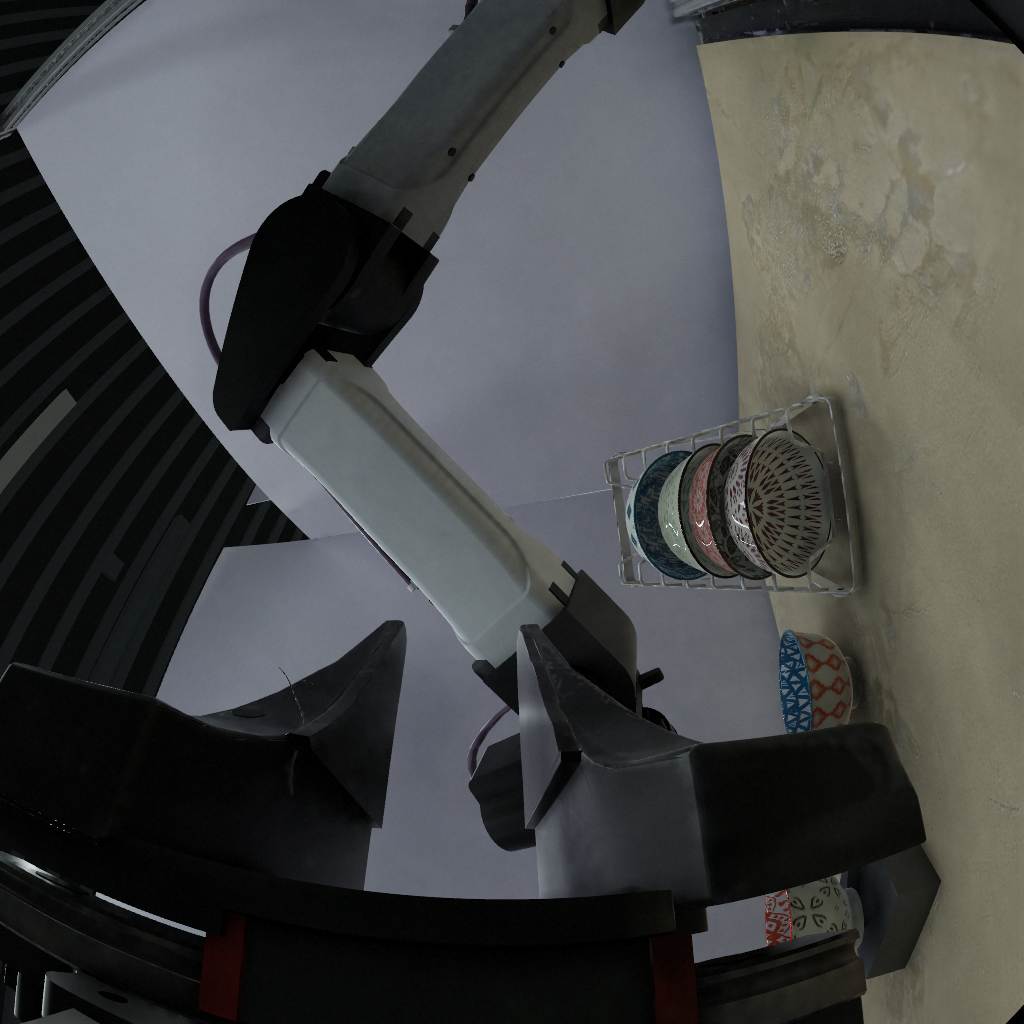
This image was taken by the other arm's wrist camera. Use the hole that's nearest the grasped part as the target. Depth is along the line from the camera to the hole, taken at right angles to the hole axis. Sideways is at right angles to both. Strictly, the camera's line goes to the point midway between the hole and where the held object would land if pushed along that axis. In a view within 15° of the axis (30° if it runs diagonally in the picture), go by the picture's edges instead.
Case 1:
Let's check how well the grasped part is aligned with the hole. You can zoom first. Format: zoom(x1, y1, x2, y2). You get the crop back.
zoom(720, 794, 950, 1024)
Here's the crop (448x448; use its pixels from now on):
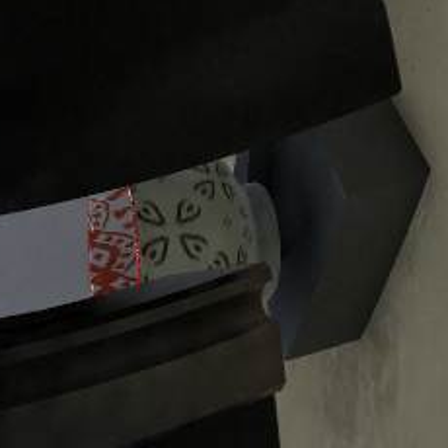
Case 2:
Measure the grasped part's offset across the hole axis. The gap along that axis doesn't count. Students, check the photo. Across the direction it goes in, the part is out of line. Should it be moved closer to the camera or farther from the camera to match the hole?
Farther
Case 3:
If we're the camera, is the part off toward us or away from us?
toward us
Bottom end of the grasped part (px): [261, 241]
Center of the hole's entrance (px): [270, 195]
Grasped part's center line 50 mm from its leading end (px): [132, 269]
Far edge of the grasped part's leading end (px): [244, 244]
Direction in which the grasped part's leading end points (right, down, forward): [0.95, -0.16, -0.26]
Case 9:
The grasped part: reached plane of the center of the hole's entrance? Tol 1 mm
No
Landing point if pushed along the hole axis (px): [289, 234]
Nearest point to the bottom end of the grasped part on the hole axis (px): [244, 202]
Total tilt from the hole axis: 1°
